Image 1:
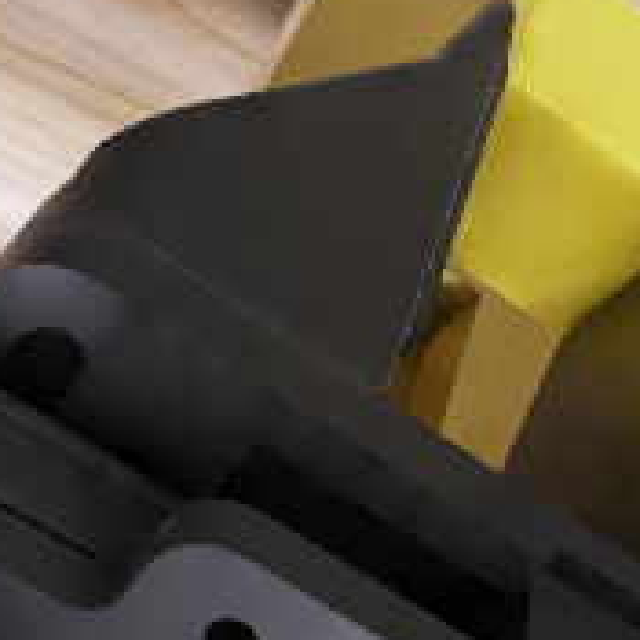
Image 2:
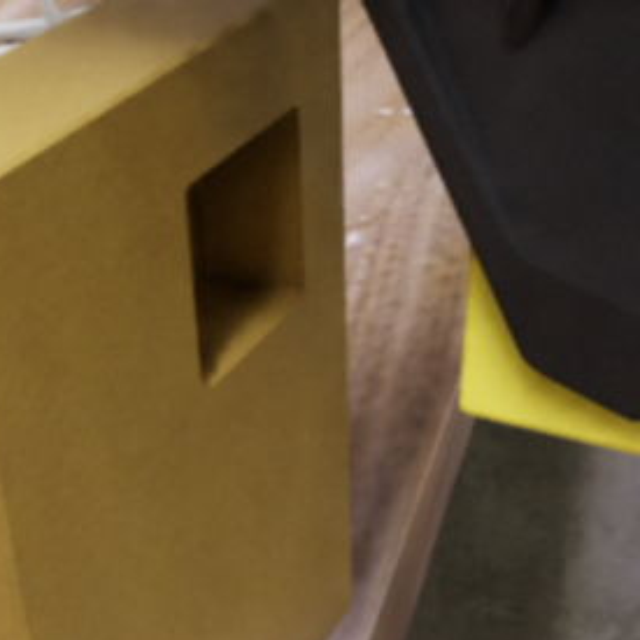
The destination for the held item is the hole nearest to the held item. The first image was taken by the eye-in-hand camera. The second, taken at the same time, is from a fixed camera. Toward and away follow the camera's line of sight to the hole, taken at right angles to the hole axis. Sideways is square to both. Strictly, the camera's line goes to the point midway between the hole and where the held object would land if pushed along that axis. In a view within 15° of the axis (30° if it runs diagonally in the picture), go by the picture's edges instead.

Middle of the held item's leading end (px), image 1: [500, 207]
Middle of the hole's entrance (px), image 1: [375, 312]
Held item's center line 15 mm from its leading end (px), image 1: [579, 128]
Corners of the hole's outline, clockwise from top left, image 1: [318, 189], [482, 292], [435, 443], [251, 335]
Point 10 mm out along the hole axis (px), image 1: [415, 272]
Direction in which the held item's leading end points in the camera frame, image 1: [-0.56, 0.53, 0.64]
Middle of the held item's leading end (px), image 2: [506, 261]
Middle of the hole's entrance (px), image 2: [251, 248]
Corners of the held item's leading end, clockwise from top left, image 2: [469, 190], [555, 112], [535, 318], [455, 415]
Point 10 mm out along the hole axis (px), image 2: [330, 261]
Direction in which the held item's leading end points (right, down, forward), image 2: [-0.80, -0.22, 0.56]
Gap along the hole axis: 29.8 mm
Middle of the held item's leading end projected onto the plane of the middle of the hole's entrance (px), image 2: [247, 219]
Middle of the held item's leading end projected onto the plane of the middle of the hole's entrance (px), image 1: [369, 336]
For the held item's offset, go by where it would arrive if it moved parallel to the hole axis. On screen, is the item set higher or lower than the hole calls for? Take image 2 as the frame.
higher
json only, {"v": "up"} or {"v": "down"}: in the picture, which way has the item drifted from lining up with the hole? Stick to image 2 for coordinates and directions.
{"v": "up"}
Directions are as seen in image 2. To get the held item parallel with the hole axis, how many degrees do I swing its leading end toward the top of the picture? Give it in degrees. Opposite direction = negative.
-1
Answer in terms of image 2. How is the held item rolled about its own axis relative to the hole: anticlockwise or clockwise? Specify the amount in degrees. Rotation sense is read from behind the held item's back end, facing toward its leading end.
3 degrees clockwise
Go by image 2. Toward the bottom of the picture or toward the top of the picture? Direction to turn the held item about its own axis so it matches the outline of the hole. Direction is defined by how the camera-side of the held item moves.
Down
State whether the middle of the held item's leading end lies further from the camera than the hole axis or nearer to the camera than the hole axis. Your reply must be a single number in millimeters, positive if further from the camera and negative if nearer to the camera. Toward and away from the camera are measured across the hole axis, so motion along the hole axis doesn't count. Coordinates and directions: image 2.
-2.2
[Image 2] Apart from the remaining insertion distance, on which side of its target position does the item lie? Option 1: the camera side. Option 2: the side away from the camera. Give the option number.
1
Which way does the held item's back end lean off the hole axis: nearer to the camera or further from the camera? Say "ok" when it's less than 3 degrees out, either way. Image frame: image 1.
ok
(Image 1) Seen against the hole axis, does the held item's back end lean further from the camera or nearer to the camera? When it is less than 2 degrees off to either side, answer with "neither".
neither
